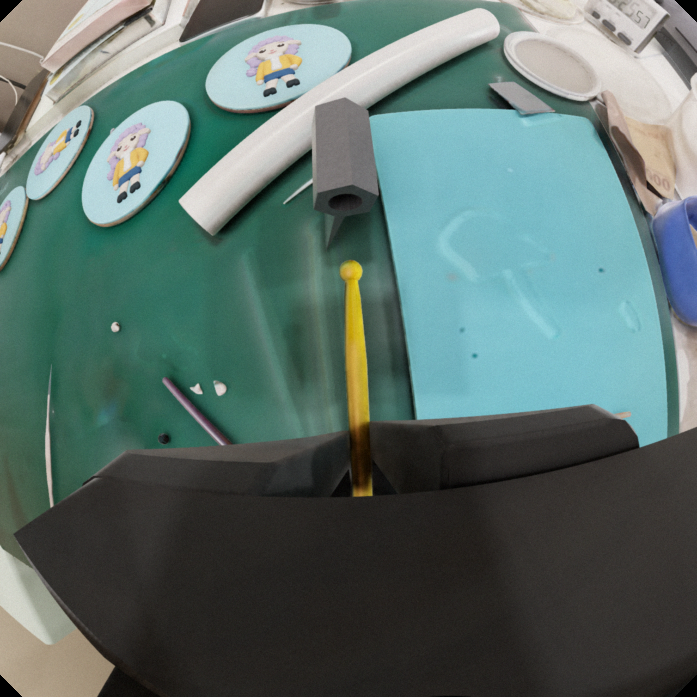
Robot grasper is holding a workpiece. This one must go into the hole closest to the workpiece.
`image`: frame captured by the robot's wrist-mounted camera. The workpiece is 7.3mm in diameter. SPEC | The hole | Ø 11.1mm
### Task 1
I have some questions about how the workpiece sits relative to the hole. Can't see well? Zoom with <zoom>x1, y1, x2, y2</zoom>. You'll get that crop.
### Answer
<zoom>290, 150, 490, 350</zoom>
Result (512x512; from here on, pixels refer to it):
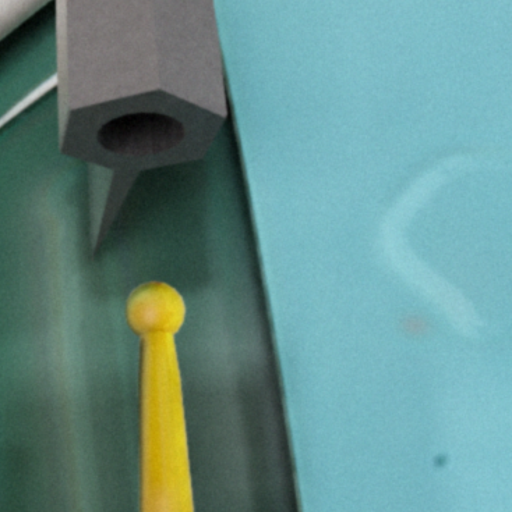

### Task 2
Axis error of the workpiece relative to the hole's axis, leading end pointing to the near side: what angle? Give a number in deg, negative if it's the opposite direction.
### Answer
3

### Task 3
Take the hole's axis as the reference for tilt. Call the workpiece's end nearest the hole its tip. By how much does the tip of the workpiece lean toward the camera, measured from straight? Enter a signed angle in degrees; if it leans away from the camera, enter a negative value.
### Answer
3°

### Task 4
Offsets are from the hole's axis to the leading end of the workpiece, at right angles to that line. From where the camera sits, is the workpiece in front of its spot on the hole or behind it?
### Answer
behind

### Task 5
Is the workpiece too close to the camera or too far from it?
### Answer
Too far
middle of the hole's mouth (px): (141, 135)
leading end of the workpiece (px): (153, 282)
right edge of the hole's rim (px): (185, 132)
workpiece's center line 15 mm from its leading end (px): (160, 405)
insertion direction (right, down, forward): [-0.06, -1.00, 0.08]
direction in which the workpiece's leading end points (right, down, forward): [-0.06, -1.00, 0.03]
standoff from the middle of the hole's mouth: 19.6 mm
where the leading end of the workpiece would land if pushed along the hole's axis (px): (143, 141)
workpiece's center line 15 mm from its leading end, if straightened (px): (161, 404)
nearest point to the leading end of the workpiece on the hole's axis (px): (150, 278)
